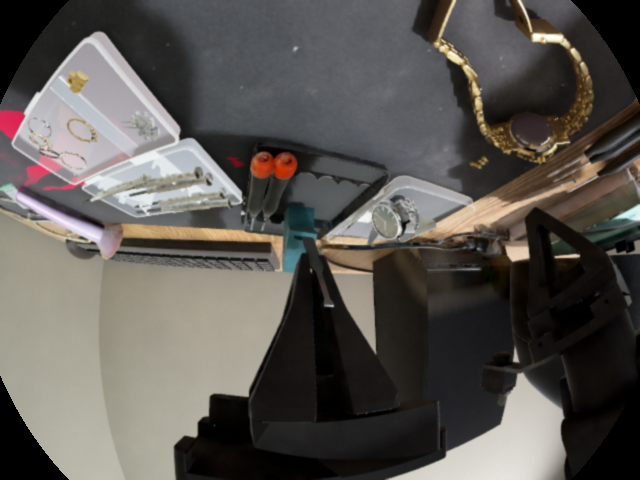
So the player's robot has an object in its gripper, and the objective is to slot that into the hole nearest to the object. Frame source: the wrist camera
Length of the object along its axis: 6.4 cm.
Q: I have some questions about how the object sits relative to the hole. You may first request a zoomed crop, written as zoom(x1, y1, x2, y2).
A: zoom(250, 180, 350, 280)
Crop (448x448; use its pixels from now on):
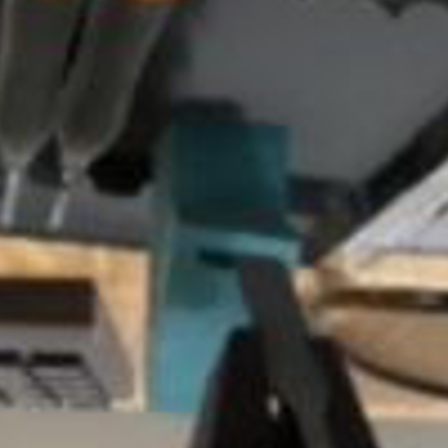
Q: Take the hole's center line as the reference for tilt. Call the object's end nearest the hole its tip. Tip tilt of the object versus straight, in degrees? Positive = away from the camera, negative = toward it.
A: -6°
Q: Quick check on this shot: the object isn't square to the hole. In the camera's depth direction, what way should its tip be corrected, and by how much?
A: Away from the camera, 6°
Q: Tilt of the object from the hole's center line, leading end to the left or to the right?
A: Right
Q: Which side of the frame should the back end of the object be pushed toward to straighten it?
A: Right
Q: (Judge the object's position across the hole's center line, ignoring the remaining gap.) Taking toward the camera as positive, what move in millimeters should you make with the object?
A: -3.3 mm
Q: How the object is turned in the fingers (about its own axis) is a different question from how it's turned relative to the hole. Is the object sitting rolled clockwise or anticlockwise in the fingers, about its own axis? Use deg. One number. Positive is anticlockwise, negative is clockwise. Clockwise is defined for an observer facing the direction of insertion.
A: 0
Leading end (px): x=258, y=258
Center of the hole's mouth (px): x=224, y=261
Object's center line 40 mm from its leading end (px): x=306, y=414
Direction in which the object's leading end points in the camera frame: [-0.17, -0.40, 0.90]
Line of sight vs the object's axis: 24°
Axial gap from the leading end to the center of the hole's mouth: 14.9 mm
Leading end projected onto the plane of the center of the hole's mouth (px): x=245, y=229
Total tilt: 6°
